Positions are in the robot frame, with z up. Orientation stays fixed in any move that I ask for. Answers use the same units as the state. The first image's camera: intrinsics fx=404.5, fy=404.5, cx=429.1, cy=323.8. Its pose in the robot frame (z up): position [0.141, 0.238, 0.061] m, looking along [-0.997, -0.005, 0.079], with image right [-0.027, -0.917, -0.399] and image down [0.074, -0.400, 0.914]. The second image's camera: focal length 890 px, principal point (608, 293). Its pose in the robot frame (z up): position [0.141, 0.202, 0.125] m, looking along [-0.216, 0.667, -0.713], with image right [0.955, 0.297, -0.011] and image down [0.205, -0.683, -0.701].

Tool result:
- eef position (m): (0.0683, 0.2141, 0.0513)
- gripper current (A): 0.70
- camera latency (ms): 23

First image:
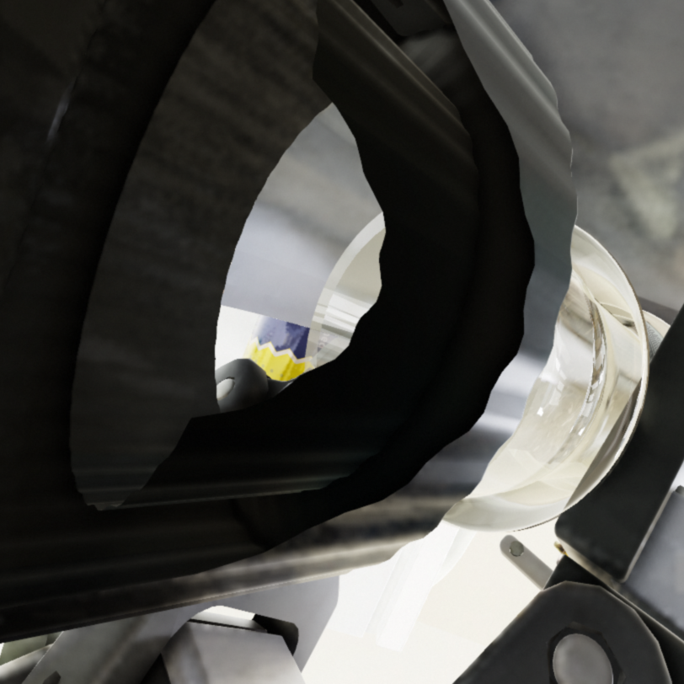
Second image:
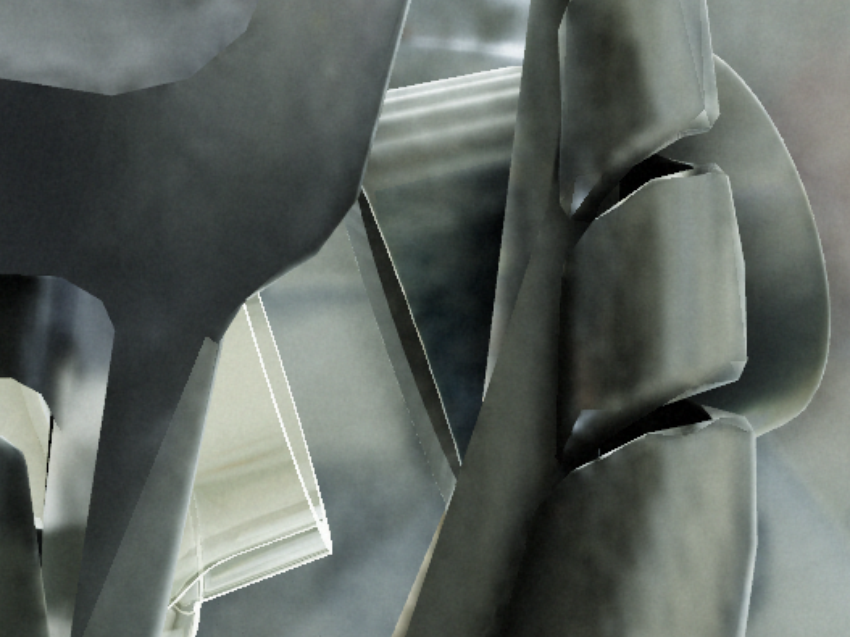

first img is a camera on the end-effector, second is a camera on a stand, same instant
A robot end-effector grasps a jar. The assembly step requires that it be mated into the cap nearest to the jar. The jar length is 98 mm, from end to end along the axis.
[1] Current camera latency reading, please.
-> 23 ms
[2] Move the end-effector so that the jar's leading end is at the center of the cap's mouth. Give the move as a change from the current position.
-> (0.0075, 0.0074, -0.0027)
